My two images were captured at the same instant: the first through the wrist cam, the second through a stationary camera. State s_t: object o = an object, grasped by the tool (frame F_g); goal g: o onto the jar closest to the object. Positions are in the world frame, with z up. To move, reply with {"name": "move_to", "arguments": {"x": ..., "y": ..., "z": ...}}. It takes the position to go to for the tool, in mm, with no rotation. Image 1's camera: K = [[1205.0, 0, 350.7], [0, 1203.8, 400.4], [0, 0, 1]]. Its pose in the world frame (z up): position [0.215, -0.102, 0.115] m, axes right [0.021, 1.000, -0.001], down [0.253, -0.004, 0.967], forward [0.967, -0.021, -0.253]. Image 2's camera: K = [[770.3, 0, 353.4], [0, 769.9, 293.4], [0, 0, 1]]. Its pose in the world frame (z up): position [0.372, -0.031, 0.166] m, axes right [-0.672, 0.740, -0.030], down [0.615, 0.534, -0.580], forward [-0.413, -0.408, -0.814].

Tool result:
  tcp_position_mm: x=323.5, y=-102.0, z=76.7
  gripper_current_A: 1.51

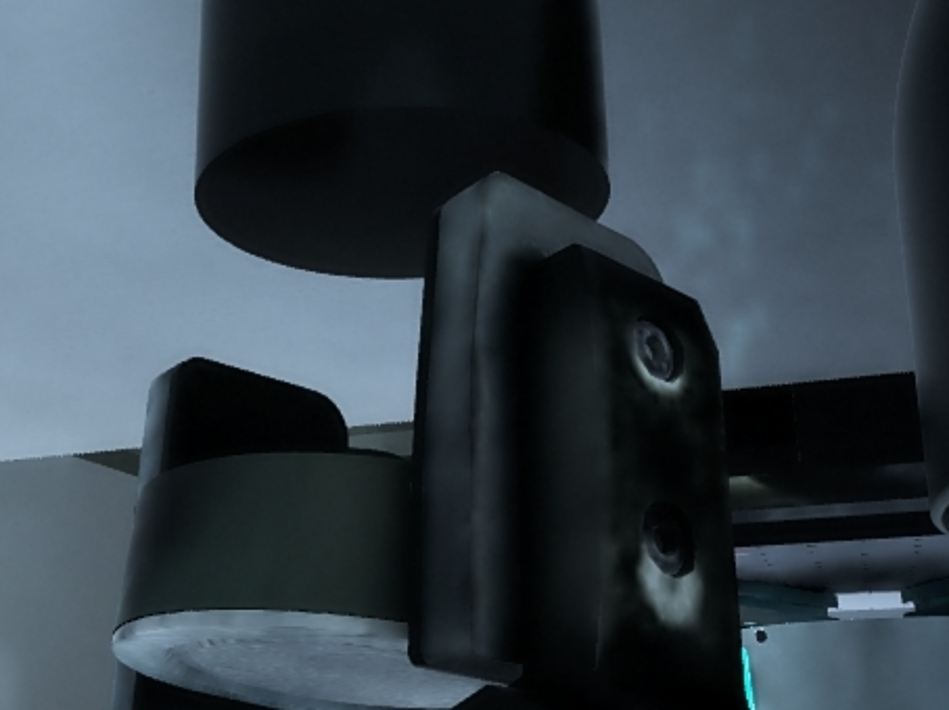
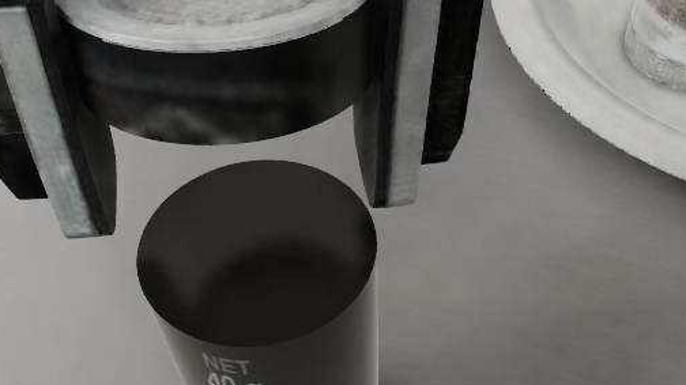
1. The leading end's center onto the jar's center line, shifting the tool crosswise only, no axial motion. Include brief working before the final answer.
Now at x=323.5, y=-102.0, z=76.7
Move by x=4.0, y=3.3, z=0.0
x: 323.5 + 4.0 = 327.5
y: -102.0 + 3.3 = -98.7
z: 76.7 + 0.0 = 76.7
Answer: {"name": "move_to", "arguments": {"x": 327.5, "y": -98.7, "z": 76.7}}
